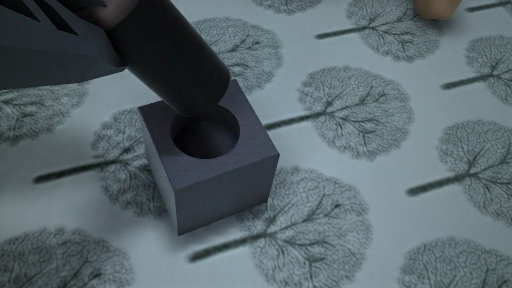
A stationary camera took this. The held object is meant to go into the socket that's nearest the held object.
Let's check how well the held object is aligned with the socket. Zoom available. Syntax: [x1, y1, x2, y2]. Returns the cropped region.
[50, 0, 320, 270]
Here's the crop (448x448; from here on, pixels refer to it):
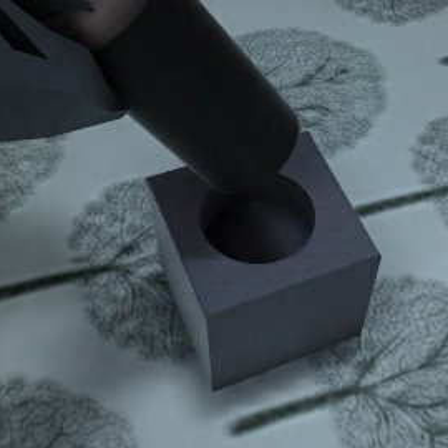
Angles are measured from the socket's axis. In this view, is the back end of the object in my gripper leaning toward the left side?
Yes
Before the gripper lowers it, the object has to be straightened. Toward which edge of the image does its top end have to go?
Right
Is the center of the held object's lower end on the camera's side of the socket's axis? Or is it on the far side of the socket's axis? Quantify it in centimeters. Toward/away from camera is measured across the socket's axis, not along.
0.6 cm to the far side
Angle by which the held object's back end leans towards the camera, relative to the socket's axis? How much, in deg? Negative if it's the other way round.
2
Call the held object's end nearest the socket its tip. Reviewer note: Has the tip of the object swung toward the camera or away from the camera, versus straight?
The tip has swung 2° away from the camera.
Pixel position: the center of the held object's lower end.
(250, 145)
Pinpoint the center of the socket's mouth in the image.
(257, 214)
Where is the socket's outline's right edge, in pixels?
(315, 215)
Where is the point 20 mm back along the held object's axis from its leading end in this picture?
(181, 77)
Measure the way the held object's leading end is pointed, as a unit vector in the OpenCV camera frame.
[0.46, 0.45, 0.76]
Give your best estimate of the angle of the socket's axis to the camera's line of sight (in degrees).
36
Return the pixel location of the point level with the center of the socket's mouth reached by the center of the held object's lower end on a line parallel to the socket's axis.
(250, 191)
